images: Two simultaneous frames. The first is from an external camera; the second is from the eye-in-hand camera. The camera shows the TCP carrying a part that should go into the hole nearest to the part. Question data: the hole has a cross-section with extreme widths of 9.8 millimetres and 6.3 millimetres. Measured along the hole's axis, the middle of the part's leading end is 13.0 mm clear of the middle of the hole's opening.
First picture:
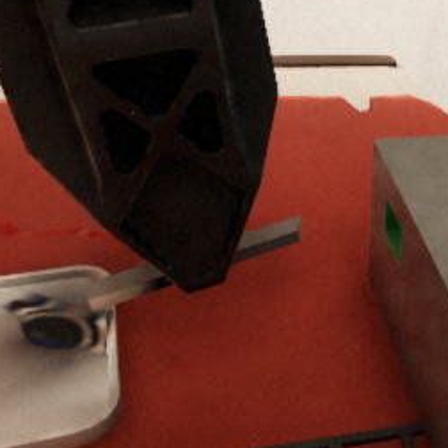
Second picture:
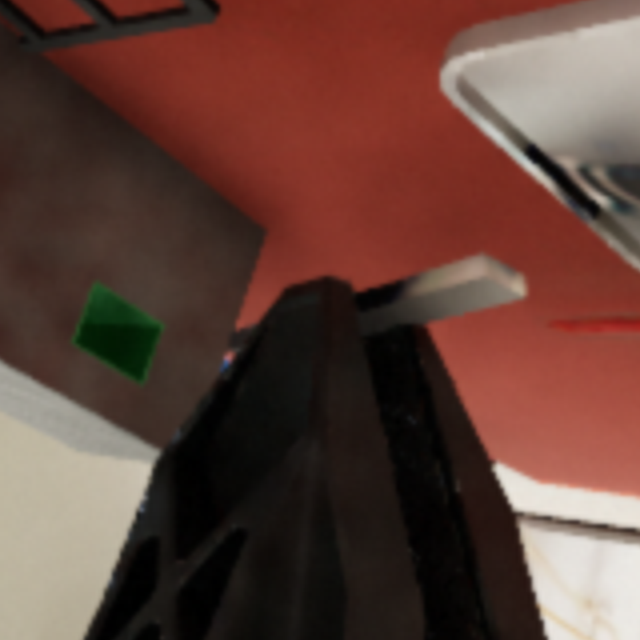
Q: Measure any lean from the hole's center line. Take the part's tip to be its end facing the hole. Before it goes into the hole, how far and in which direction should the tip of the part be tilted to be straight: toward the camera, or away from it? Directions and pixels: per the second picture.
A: 3° toward the camera

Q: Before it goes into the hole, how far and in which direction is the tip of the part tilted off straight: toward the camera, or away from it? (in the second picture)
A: 3° away from the camera

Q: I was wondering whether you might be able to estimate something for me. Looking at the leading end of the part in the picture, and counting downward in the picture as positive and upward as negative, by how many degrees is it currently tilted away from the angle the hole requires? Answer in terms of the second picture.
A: +13°

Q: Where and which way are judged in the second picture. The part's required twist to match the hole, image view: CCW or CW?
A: CW

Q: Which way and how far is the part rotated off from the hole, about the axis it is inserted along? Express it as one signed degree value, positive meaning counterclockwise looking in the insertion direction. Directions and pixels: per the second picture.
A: +9°

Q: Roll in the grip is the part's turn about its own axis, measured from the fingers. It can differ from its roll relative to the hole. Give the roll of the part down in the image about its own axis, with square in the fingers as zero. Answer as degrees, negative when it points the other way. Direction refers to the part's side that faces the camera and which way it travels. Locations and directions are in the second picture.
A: 6

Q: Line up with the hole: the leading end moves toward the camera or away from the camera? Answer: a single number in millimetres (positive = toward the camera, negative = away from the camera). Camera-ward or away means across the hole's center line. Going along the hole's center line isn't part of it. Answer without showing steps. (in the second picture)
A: 3.9

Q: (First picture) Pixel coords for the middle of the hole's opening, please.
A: [392, 230]

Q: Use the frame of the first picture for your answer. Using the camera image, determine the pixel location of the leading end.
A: [304, 225]

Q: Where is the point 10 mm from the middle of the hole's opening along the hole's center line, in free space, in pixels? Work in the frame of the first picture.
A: [328, 235]

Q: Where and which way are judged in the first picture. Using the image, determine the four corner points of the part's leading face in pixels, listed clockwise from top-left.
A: [299, 215], [307, 225], [310, 236], [302, 226]

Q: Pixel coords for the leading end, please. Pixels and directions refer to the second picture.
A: [239, 352]

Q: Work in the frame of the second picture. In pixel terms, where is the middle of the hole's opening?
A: [119, 334]

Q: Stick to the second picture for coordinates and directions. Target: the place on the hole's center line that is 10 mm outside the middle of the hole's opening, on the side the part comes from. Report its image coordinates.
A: [189, 337]

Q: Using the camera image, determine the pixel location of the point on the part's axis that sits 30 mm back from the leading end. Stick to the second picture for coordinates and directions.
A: [498, 280]

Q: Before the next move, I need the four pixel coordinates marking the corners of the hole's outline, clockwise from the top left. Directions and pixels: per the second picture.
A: [97, 284], [161, 326], [141, 382], [75, 342]

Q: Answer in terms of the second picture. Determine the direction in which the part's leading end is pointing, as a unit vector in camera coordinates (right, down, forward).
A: [-0.67, 0.29, 0.68]

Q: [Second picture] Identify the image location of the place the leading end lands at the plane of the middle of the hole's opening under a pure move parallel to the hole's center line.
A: [147, 346]

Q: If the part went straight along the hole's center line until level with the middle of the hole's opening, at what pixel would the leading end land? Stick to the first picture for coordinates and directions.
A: [386, 219]

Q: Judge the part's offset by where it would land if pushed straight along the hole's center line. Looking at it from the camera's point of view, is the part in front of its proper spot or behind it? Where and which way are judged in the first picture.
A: behind

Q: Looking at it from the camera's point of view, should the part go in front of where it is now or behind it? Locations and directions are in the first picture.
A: front
